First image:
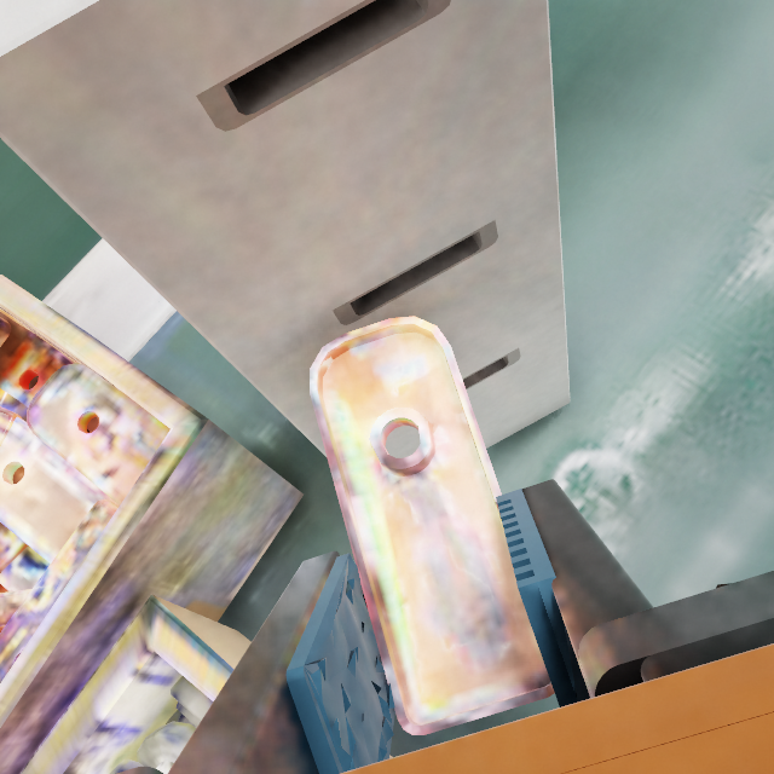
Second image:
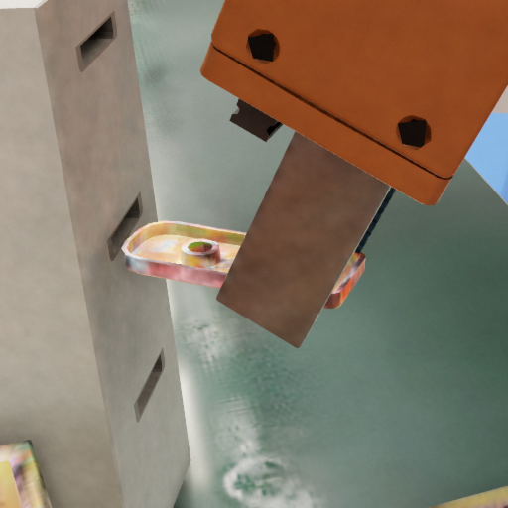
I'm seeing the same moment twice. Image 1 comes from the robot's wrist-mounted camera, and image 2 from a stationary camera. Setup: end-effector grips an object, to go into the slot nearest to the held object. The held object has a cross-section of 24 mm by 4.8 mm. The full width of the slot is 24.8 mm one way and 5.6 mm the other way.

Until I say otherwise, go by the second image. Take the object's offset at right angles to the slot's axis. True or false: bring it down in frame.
False
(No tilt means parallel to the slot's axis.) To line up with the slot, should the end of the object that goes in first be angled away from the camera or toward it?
toward
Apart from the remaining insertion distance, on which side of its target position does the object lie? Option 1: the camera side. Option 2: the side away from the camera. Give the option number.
1
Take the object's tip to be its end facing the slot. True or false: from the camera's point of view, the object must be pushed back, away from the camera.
True
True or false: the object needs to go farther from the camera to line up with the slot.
True
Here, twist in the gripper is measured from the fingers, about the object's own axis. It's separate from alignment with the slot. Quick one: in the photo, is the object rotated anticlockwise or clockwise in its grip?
It's rotated clockwise in its grip.
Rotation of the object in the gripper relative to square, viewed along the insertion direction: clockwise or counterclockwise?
Clockwise
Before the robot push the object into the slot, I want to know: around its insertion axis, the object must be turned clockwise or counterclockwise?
Counterclockwise
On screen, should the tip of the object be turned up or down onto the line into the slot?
down
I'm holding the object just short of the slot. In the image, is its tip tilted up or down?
Up
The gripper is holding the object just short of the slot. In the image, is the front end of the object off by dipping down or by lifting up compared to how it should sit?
up
